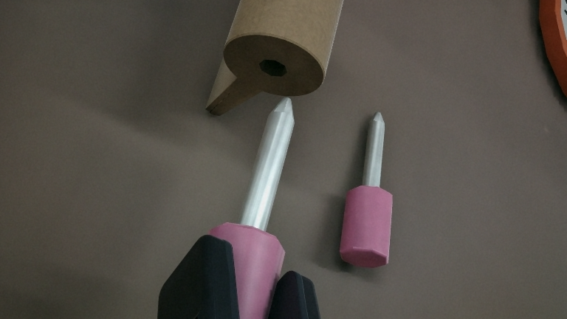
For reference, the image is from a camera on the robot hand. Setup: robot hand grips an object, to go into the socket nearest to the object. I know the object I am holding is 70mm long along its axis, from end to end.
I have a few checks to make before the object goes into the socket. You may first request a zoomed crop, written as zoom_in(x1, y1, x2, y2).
zoom_in(220, 30, 380, 190)
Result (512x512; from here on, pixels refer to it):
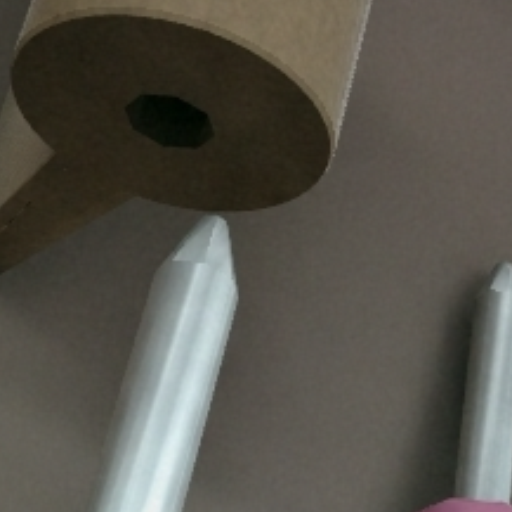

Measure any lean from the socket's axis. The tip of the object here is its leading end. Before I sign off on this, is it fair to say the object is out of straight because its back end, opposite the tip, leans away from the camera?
No

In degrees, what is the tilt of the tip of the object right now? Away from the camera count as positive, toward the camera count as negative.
+5°

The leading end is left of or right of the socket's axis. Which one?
right

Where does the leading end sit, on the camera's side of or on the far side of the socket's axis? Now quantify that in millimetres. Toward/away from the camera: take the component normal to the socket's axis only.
0 mm

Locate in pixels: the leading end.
x=214, y=220

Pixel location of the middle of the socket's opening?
x=169, y=121

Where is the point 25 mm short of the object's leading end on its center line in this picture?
x=145, y=466

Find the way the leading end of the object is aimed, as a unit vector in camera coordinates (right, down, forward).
[0.23, -0.86, 0.46]

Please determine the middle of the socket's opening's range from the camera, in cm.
14.6 cm

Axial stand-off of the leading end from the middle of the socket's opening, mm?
8 mm

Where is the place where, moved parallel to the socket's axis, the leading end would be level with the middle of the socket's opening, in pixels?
x=236, y=142
